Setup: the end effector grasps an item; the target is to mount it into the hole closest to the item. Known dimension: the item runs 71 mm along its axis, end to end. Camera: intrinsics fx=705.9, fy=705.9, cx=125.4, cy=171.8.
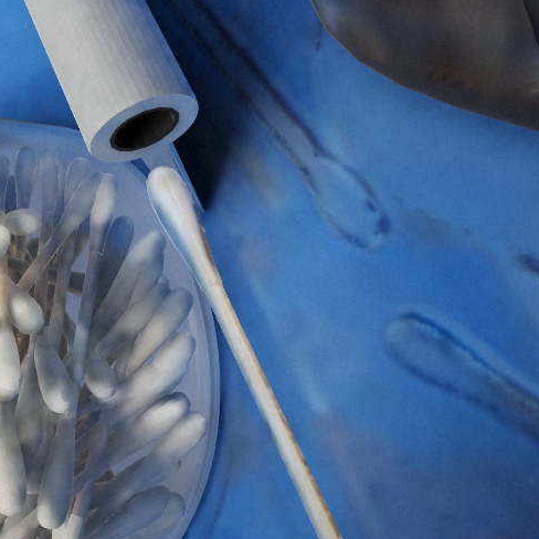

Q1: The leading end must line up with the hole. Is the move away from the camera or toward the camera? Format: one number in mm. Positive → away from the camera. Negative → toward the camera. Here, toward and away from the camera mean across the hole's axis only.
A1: -4.6
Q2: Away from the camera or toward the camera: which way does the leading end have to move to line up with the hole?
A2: toward
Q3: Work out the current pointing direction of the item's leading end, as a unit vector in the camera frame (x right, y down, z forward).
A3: [-0.37, -0.83, 0.41]
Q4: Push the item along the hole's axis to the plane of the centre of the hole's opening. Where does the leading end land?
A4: [147, 148]
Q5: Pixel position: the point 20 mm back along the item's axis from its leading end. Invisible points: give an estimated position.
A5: [233, 331]
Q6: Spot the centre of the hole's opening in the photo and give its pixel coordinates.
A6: [144, 130]
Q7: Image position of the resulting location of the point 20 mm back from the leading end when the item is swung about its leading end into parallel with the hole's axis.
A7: [233, 331]
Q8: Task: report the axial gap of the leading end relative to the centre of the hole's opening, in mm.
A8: 3.0
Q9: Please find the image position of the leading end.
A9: [157, 169]
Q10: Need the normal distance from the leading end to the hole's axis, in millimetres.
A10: 4.6
